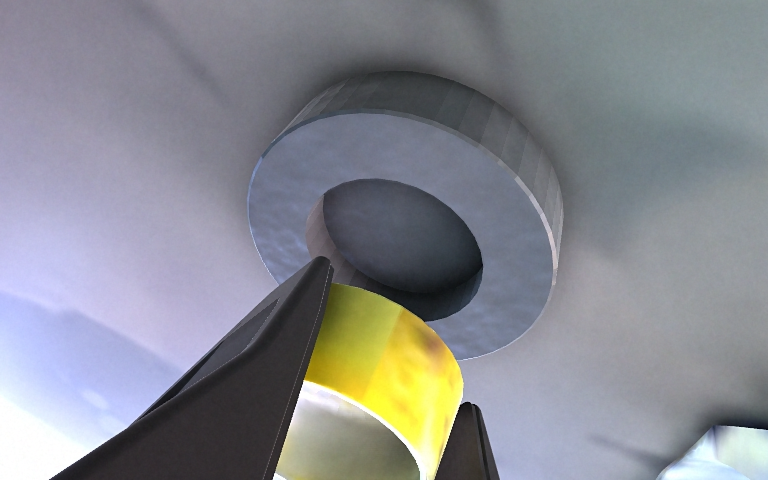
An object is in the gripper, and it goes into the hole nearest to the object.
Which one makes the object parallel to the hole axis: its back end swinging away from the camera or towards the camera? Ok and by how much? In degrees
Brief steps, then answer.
If it were straight, the object would be seen about 55° from end-on
It's seen about 56° from end-on
Its back end leans 56 - 55 = 1° away from the camera, so its leading end points towards the camera
Answer: 1 deg towards
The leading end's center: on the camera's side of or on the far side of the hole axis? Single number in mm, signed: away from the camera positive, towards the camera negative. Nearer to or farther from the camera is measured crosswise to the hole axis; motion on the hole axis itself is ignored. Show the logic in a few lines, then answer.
Leading end at (357, 358), hole at (390, 257)
Gap along the axis ≈ 32.1 mm
Pushed straight in, it lands at (407, 245)
Its miss has a component of 17.0 px towards the camera
Scale that way ≈ 3.24 px/mm
Offset = 17.0 / 3.24 = 5.2 mm
Answer: -5.2
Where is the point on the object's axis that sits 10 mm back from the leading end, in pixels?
(336, 405)
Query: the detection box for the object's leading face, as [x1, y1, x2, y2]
[259, 277, 464, 423]
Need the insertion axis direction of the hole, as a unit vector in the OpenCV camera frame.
[0.31, -0.62, 0.73]
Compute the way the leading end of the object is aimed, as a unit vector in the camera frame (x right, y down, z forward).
[0.32, -0.63, 0.71]
